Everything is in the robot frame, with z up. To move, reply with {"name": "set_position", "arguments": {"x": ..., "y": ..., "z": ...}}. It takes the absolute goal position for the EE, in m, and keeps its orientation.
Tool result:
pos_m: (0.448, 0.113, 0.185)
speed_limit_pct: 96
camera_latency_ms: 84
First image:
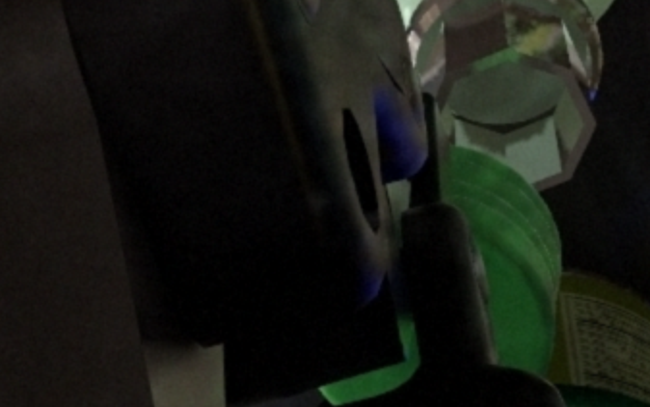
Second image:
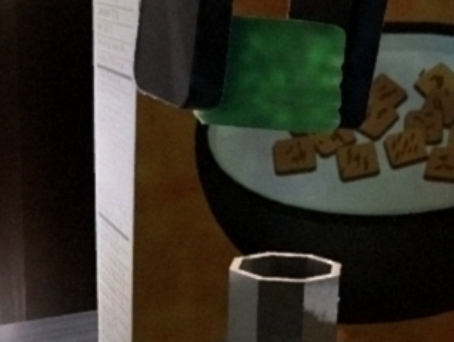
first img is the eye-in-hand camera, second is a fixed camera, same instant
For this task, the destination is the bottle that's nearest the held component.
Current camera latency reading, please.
84 ms

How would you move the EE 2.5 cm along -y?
{"name": "set_position", "arguments": {"x": 0.448, "y": 0.088, "z": 0.185}}

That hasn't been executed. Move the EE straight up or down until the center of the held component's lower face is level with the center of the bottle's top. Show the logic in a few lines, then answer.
Now at (0.448, 0.113, 0.185)
Move by (0.000, 0.000, -0.023)
x: 0.448 + 0.000 = 0.448
y: 0.113 + 0.000 = 0.113
z: 0.185 - 0.023 = 0.162
Answer: {"name": "set_position", "arguments": {"x": 0.448, "y": 0.113, "z": 0.162}}
